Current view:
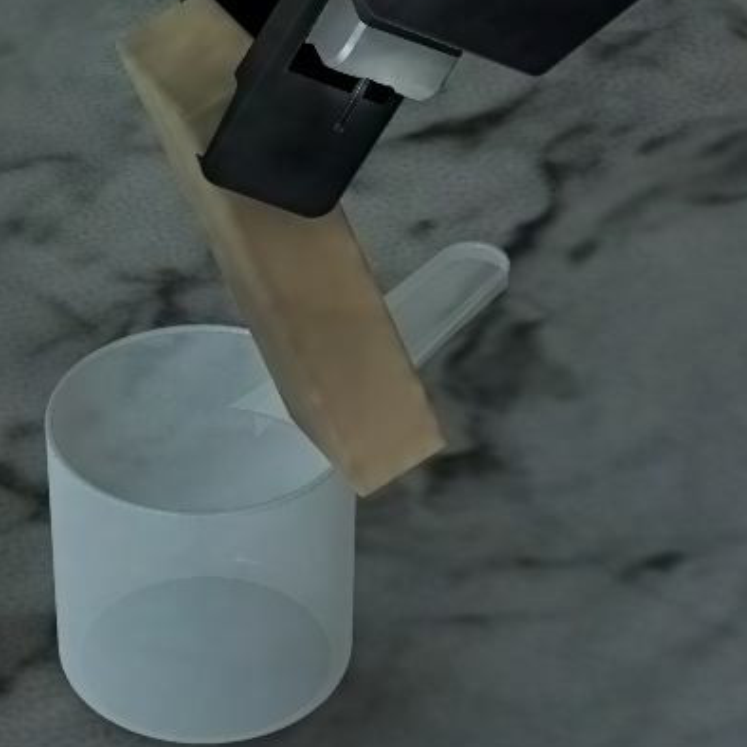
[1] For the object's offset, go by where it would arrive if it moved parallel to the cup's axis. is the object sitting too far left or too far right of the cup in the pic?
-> too far right
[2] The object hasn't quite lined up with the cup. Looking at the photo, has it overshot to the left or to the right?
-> It has overshot to the right.
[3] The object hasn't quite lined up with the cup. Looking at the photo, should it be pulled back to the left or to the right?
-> It should be pulled back to the left.
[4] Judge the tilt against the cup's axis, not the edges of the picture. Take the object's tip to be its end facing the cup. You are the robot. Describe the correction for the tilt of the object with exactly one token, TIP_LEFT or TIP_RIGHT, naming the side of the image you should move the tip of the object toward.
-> TIP_LEFT
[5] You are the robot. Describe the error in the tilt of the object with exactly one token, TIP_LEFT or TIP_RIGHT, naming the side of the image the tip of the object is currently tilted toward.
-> TIP_RIGHT
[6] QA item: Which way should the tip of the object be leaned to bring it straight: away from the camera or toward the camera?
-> The tip should be leaned 4° toward the camera.
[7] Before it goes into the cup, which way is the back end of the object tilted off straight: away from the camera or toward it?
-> The back end is tilted 4° toward the camera.
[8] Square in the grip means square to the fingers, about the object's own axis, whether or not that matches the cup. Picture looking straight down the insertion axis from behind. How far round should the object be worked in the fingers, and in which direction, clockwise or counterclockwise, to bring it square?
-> 14° clockwise
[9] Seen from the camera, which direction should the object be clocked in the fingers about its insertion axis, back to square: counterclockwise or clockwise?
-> clockwise
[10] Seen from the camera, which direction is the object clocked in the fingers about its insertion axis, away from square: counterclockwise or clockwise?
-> counterclockwise
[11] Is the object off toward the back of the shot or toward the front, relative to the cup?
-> Toward the front
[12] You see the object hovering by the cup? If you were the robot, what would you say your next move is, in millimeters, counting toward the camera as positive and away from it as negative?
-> -10.0 mm
